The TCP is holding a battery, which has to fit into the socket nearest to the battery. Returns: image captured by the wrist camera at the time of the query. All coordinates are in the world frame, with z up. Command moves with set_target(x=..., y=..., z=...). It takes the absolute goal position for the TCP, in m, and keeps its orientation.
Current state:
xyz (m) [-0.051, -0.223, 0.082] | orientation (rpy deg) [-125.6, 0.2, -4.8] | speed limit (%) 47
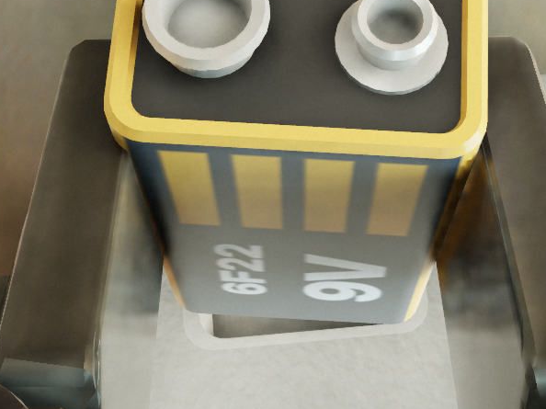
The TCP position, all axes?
[-0.051, -0.223, 0.082]
